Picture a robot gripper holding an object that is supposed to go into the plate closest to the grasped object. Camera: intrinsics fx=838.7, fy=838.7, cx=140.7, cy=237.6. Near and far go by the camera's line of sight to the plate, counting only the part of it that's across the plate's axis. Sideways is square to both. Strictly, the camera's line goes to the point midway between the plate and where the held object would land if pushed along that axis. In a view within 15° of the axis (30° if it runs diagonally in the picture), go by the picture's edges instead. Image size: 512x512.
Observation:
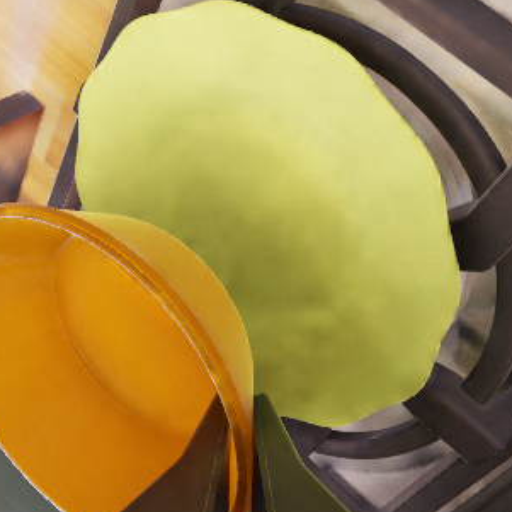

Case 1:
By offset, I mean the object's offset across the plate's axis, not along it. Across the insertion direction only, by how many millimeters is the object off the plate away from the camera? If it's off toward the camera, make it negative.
+15.2 mm

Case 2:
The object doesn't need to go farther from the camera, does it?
No, it doesn't.

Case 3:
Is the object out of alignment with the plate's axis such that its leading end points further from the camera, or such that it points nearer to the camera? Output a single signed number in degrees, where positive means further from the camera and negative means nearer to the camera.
+0.3

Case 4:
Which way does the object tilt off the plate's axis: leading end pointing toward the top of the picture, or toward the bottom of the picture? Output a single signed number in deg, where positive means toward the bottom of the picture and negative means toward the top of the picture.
-3.3

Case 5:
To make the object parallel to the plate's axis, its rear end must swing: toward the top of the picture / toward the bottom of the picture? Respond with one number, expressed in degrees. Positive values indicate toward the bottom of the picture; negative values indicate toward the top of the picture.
-3.3

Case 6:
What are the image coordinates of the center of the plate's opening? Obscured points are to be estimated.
(230, 237)

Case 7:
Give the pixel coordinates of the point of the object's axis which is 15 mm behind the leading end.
(109, 362)

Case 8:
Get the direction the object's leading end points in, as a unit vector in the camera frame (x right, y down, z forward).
[0.60, -0.44, 0.67]

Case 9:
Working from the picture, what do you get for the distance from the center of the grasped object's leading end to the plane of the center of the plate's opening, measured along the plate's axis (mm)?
20.7
